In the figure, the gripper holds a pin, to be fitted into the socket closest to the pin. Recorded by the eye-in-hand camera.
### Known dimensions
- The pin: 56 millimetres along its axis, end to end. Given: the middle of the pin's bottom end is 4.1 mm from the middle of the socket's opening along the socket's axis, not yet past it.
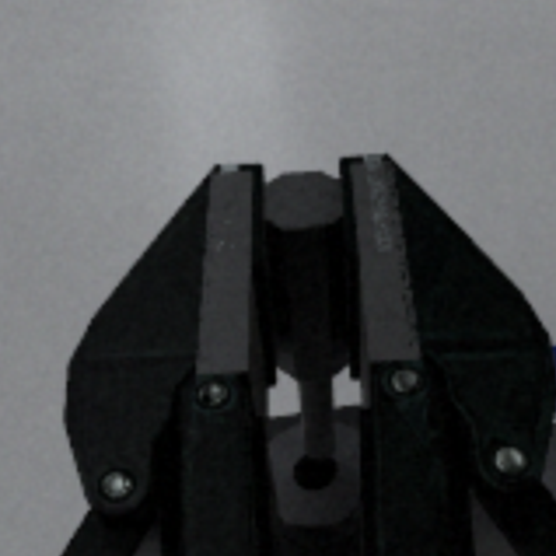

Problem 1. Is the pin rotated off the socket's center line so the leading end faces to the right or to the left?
left
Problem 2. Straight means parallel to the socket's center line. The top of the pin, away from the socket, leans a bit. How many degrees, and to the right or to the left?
7° to the right
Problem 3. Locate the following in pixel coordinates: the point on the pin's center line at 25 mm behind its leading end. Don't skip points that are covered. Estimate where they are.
(313, 353)
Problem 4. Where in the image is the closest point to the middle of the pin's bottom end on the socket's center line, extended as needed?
(311, 459)
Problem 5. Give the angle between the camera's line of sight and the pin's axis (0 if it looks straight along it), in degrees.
39
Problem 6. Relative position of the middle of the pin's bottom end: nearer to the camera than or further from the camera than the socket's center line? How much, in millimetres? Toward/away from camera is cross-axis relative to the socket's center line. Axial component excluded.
1 mm further
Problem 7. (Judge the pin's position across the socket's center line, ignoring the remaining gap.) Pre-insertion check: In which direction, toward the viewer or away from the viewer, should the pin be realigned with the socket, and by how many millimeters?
Toward the viewer, 1 mm
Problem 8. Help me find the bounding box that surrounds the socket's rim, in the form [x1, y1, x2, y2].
[296, 455, 334, 487]
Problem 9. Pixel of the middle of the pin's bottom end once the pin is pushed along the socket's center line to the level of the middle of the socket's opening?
(323, 462)
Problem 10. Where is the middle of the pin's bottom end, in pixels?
(320, 450)
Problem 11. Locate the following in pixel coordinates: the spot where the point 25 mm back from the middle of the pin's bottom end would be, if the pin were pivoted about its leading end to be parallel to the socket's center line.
(295, 363)
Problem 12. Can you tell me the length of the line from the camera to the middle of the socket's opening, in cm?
16.6 cm
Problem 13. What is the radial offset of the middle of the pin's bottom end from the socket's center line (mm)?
2
